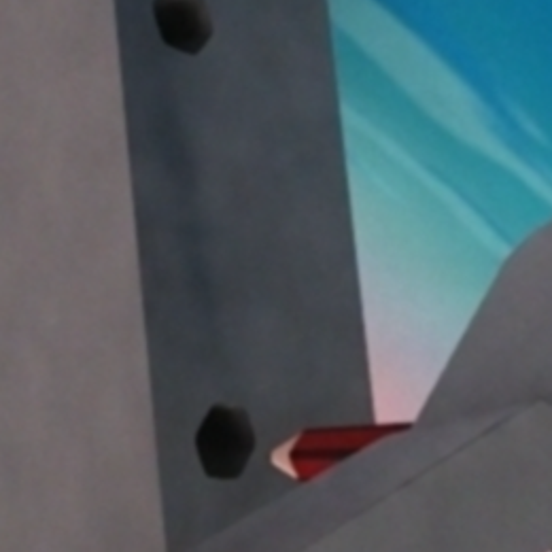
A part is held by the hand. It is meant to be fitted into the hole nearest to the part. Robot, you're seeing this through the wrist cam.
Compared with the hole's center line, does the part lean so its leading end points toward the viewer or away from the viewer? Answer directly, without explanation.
Away
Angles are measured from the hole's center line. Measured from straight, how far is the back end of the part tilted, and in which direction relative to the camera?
27°, toward the camera
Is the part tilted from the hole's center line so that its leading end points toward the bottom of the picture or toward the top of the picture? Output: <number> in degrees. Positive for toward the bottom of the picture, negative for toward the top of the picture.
0
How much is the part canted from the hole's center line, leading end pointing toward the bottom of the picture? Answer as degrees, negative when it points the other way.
0
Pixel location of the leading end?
(268, 456)
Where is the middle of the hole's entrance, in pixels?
(226, 440)
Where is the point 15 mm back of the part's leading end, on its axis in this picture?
(305, 456)
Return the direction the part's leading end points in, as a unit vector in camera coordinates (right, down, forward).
[-0.51, 0.23, 0.83]
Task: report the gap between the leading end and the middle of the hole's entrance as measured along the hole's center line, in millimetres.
8 mm
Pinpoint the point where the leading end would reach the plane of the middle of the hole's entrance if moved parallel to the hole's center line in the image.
(226, 457)
